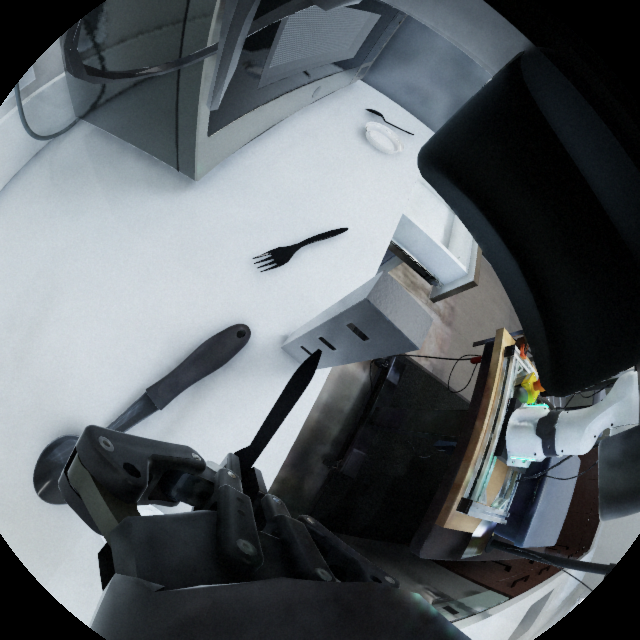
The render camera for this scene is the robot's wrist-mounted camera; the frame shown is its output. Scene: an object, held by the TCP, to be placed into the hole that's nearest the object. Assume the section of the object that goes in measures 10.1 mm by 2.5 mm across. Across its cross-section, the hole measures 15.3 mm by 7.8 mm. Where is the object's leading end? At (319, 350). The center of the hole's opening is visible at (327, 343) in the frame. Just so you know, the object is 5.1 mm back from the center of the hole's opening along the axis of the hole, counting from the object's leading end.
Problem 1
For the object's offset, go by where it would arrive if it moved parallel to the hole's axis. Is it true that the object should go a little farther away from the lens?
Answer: No
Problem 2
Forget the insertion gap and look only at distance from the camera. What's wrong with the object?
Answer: Too far from the camera.
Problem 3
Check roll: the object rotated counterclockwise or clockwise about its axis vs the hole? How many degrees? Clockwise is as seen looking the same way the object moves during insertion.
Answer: Hard to tell from this view: somewhere between 7° clockwise and 29° counterclockwise. I'd look again from closer, or from another side.
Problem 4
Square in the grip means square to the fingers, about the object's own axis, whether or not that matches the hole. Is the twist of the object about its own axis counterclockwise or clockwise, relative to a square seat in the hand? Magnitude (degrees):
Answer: Unclear from this view: somewhere between 6° clockwise and 30° counterclockwise. I'd look again from closer, or from another side.
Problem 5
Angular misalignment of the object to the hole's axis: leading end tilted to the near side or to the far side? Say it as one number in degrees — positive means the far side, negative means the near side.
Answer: 12
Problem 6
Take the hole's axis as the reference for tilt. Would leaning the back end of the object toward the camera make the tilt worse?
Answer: Yes
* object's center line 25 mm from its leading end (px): (304, 375)
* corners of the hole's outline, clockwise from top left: (317, 338), (321, 336), (337, 349), (332, 350)
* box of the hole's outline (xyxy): [317, 336, 337, 350]
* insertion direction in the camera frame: [0.55, -0.73, 0.42]
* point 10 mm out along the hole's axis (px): (320, 354)
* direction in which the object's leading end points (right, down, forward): [0.46, -0.66, 0.59]
